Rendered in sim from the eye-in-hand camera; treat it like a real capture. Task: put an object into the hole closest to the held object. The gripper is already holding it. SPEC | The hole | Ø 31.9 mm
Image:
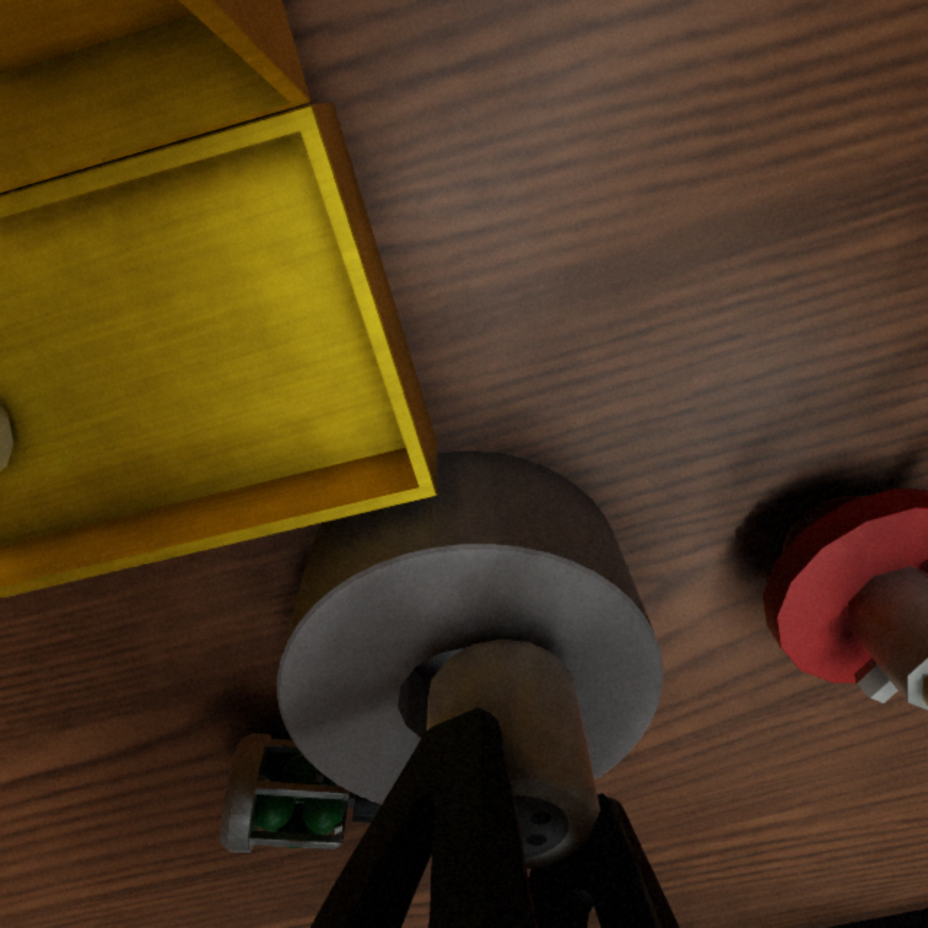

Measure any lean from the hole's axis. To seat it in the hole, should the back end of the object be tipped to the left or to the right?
right
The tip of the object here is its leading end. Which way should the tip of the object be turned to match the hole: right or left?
Left
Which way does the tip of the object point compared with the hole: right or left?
Right
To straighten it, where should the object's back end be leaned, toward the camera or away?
It should be leaned toward the camera.
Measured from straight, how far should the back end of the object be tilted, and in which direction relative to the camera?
1.8°, toward the camera
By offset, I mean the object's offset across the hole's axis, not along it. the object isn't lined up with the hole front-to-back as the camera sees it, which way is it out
forward, toward the camera
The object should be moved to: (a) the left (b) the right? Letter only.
a
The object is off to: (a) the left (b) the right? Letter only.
b
